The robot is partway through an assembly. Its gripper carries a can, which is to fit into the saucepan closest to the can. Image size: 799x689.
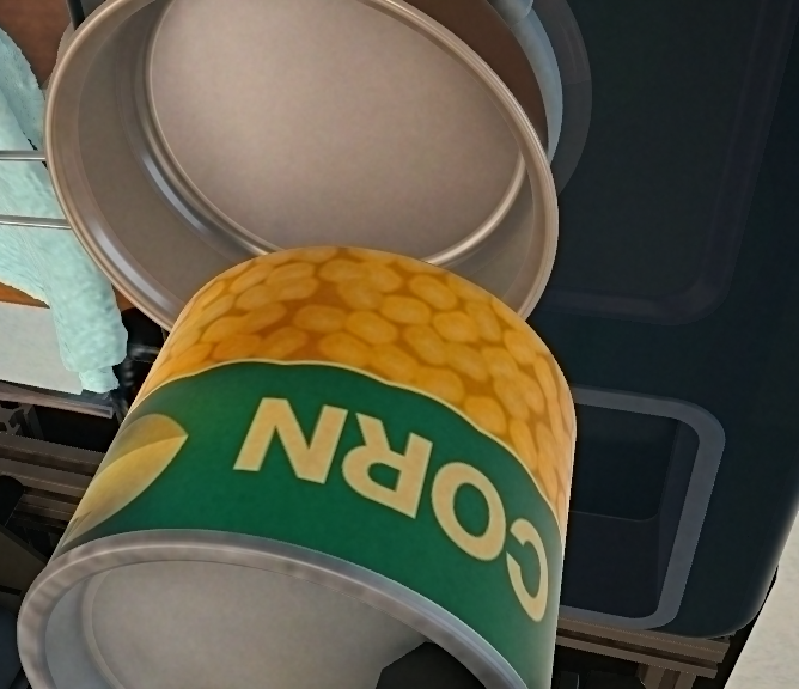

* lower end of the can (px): (365, 411)
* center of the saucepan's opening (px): (292, 212)
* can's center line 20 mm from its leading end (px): (336, 506)
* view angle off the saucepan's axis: 42.3 degrees
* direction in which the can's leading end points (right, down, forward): [0.23, -0.65, 0.73]
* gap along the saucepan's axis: 40 mm
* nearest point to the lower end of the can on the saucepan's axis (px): (221, 365)
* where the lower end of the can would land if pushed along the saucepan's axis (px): (417, 252)

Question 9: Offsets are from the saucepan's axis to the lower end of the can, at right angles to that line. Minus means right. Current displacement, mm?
-24 mm

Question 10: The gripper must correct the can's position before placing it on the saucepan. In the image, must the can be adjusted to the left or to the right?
To the left

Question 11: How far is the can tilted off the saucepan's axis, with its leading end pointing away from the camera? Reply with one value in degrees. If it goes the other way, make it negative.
4.4

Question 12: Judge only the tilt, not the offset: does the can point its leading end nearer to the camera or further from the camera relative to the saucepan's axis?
further
